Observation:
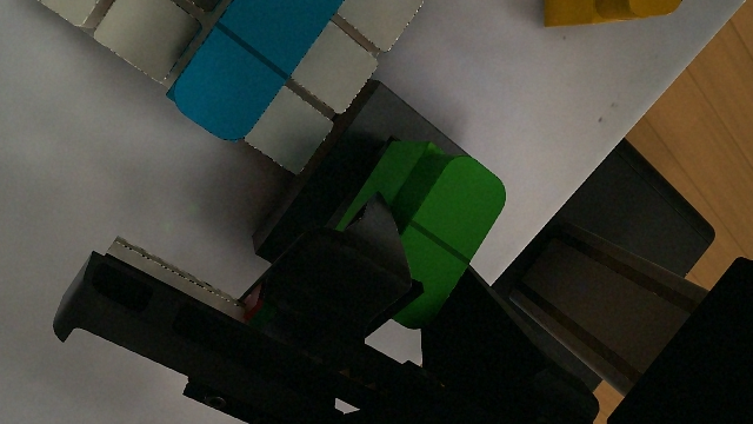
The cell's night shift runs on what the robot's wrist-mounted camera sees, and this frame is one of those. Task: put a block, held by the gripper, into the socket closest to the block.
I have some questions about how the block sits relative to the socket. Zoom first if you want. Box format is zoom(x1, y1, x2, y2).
zoom(250, 80, 530, 360)
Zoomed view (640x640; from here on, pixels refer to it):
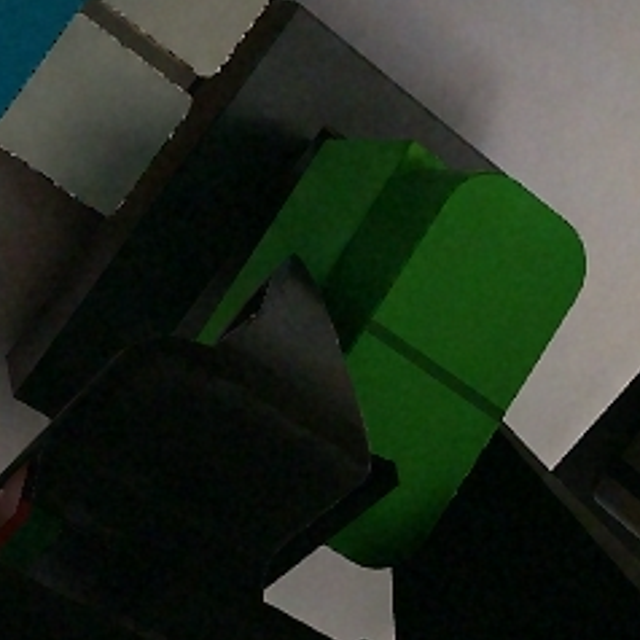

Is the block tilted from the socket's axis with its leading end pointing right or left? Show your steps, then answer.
Leading end at [299, 315]
50 mm back along its center line: [412, 362]
If it were straight, that would be at [392, 412]
The difference has a component of 20.3 px right
At about 6.21 px/mm, that's 20.3 / 6.21 = 3.3 mm
Its rear end leans asin(3.3 / 50) = 4° that way, so its leading end points left
Final answer: left

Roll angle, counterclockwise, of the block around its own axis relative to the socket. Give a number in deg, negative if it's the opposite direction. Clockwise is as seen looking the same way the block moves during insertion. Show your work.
Across its leading end, its midline runs from [211, 452] to [385, 180]
Matched to the socket, that would run from [210, 451] to [386, 181]
So it's rolled about 0°
Final answer: 0

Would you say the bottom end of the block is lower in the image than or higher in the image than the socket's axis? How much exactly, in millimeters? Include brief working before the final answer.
Leading end at [299, 315], socket at [291, 303]
Gap along the axis ≈ 12.3 mm
Pushed straight in, it lands at [281, 296]
Its miss has a component of 7.1 px up in the image
Scale that way ≈ 4.77 px/mm
Offset = 7.1 / 4.77 = 1.5 mm
Final answer: 1.5 mm higher

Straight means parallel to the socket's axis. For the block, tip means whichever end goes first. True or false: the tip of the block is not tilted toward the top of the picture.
True

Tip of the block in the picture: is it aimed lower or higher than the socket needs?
lower
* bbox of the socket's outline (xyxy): [128, 122, 447, 471]
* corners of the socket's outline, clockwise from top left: [326, 122], [447, 217], [258, 471], [128, 392]
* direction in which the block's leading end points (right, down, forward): [-0.34, -0.13, 0.93]
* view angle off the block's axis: 22°
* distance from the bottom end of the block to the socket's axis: 2.4 mm
